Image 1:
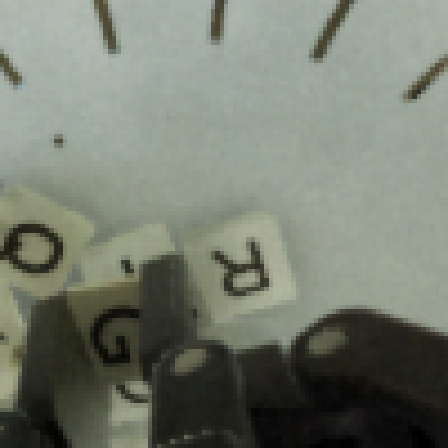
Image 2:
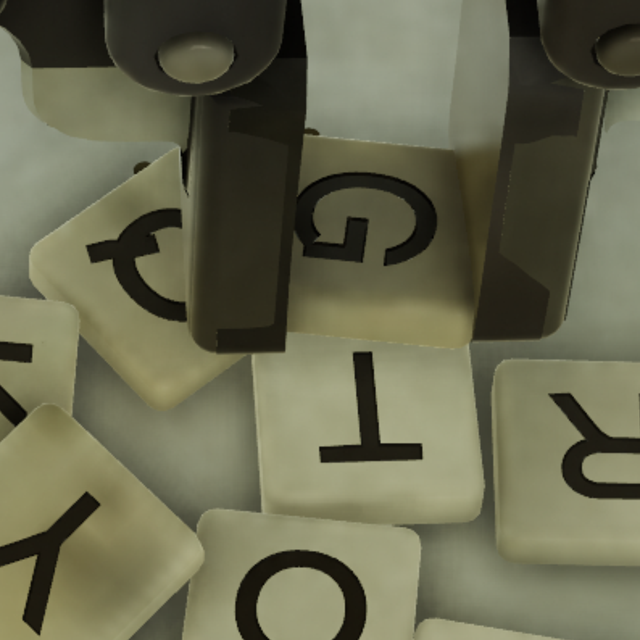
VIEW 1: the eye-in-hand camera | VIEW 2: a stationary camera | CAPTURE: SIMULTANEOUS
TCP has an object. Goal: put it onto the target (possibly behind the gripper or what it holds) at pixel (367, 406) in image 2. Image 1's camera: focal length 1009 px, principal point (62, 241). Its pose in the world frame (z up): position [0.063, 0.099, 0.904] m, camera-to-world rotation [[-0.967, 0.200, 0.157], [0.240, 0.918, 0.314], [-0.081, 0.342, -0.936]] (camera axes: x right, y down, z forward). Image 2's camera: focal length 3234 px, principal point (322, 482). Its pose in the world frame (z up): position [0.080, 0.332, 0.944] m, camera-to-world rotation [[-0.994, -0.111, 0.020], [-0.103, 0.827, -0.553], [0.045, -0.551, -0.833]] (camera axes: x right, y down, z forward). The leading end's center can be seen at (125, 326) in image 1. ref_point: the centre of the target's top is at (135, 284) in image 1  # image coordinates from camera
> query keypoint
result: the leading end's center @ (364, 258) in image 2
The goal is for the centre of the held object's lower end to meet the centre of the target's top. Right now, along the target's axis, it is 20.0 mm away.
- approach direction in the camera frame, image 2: [-0.04, 0.55, 0.83]
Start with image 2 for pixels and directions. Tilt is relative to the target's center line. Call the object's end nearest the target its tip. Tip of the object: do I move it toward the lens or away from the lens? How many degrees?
Away from the lens, 8°
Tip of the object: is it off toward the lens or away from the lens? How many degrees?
Toward the lens, 8°
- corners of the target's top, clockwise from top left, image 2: (251, 320), (468, 314), (488, 495), (263, 502)
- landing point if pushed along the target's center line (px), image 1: (128, 284)
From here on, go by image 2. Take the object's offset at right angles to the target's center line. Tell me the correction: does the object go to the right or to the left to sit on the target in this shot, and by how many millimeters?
To the right, 1.5 millimeters
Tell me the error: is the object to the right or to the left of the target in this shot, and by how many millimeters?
To the left, 1.5 millimeters
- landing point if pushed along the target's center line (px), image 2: (351, 400)
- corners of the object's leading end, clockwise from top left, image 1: (64, 286), (166, 267), (187, 366), (86, 382)
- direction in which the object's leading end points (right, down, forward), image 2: [-0.04, 0.66, 0.75]
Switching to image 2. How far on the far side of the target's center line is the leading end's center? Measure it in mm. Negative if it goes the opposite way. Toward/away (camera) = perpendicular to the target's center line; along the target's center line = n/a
0.4
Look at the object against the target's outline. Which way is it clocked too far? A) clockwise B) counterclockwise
A
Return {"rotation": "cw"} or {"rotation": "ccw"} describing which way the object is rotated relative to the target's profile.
{"rotation": "cw"}
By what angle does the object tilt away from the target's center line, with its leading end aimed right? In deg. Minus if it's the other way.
1
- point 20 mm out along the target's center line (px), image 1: (134, 326)
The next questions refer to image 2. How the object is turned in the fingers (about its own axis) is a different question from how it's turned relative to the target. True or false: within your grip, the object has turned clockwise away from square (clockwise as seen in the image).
True
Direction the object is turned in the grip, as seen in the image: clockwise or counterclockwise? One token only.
clockwise
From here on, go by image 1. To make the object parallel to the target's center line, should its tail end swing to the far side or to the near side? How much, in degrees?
far side, 7°
